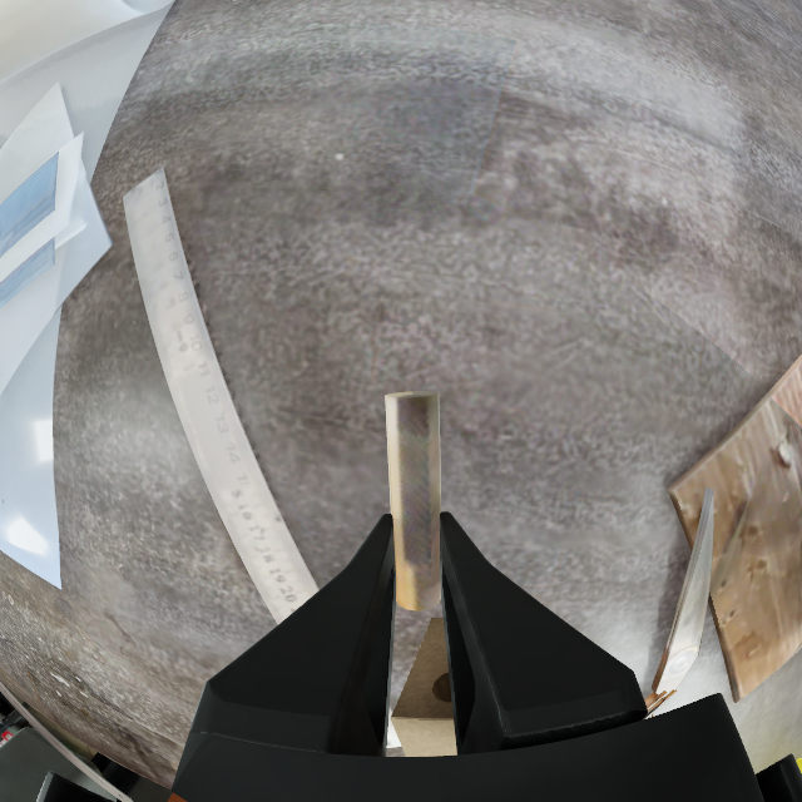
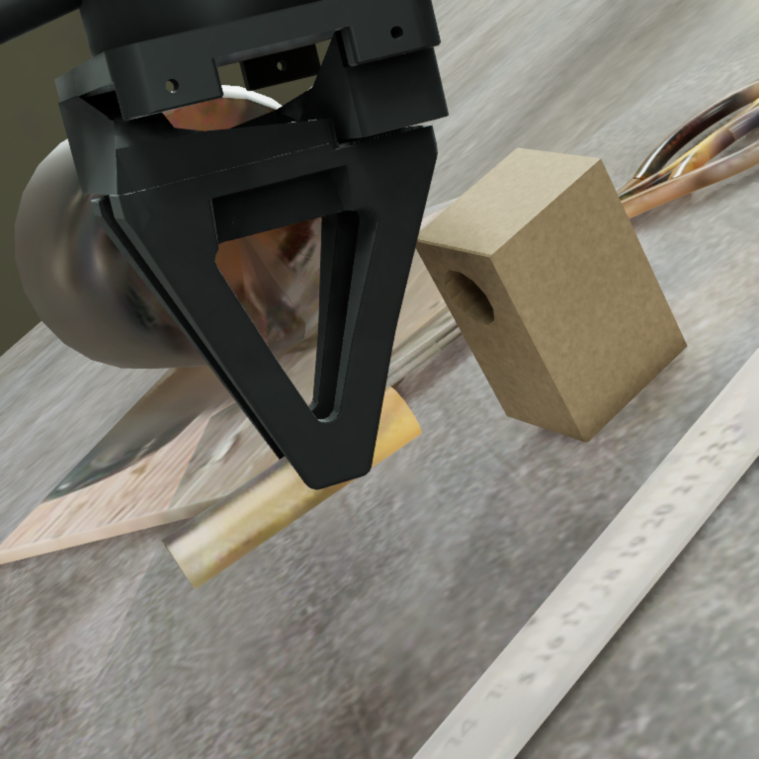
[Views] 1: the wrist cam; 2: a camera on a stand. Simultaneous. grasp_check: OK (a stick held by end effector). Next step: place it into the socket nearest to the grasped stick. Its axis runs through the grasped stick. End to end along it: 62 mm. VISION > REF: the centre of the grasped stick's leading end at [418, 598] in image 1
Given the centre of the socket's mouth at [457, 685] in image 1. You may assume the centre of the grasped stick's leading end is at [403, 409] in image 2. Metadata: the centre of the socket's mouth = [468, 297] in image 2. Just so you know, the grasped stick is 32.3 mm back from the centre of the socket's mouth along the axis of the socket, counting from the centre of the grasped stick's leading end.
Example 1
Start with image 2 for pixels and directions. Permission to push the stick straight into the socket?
Not yet. Swing the stick's rear end 7 degrees toward the bottom of the picture and 9 degrees toward the viewer, pivoting on its leading end. Move the stick 9.4 mm toward the top of the picture and 3.0 mm away from the viewer. Then slide it straight in.
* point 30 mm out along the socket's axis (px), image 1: [439, 614]
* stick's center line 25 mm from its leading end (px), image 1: [416, 525]
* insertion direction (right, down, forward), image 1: [0.23, 0.97, 0.04]
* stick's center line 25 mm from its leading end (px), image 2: [314, 471]
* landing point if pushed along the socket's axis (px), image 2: [499, 323]
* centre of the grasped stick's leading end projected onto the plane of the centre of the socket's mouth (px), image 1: [439, 673]
